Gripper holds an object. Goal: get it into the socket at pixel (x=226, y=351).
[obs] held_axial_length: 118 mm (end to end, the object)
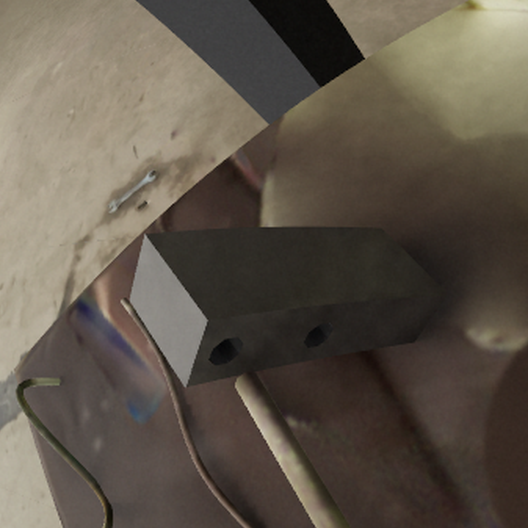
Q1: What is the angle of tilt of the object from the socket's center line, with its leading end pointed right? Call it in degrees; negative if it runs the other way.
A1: 4
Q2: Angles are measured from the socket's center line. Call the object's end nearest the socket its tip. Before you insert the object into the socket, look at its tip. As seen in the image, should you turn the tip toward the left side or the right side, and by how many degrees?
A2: The left side, 4 degrees
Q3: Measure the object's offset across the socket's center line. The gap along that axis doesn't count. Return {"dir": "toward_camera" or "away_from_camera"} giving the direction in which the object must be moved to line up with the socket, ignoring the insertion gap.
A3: {"dir": "toward_camera"}
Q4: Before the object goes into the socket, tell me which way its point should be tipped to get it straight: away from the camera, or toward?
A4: Toward
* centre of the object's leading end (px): [246, 381]
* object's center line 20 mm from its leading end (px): [286, 448]
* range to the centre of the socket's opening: 11.9 cm
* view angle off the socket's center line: 55 deg
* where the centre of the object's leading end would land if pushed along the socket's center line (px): [239, 370]
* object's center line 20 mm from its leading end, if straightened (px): [297, 451]
